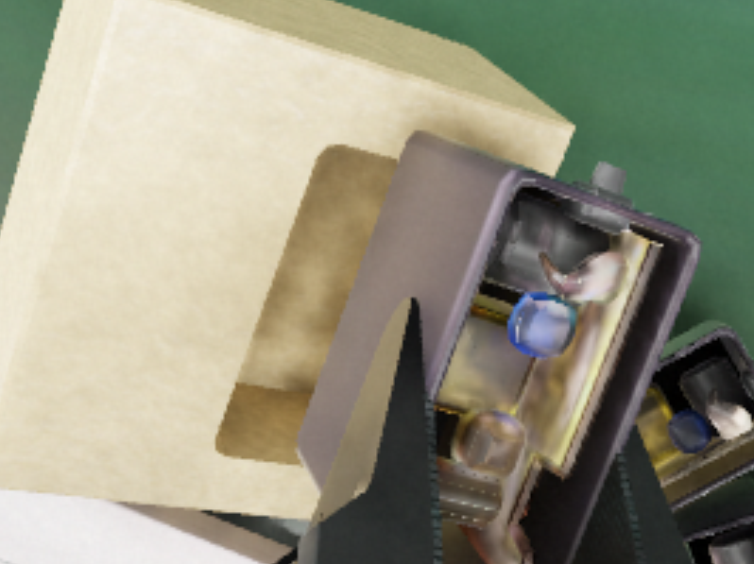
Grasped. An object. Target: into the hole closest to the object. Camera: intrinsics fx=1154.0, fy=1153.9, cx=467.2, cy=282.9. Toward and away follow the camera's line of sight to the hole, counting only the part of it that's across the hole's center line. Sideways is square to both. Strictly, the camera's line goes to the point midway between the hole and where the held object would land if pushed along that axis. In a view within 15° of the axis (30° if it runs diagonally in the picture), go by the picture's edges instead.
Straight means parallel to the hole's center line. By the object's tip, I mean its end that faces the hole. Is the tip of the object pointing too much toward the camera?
No
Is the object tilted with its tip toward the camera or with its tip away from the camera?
It's tilted 12.5° with its tip away from the camera.
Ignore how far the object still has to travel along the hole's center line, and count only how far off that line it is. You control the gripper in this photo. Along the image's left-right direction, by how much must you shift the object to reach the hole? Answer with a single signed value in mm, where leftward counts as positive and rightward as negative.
+10.0 mm
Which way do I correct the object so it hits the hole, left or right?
left
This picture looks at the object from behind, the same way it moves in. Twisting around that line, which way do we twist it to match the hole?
Counterclockwise.
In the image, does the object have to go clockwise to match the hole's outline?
No.
